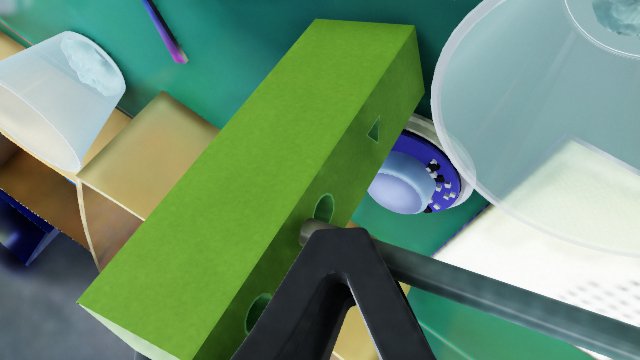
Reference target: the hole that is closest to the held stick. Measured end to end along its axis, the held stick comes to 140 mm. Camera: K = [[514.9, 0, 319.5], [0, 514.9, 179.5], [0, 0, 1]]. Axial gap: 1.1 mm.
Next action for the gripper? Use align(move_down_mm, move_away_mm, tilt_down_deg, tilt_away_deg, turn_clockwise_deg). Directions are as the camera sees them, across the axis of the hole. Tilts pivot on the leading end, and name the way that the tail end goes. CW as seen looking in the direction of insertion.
align(-6.6, 9.6, -2, -6, 0)
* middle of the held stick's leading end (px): (304, 231)
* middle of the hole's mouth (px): (323, 212)
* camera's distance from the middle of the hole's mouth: 15.3 cm
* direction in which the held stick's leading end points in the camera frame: [-0.87, -0.26, 0.42]
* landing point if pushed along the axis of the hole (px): (301, 229)
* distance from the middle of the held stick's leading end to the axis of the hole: 11.7 mm
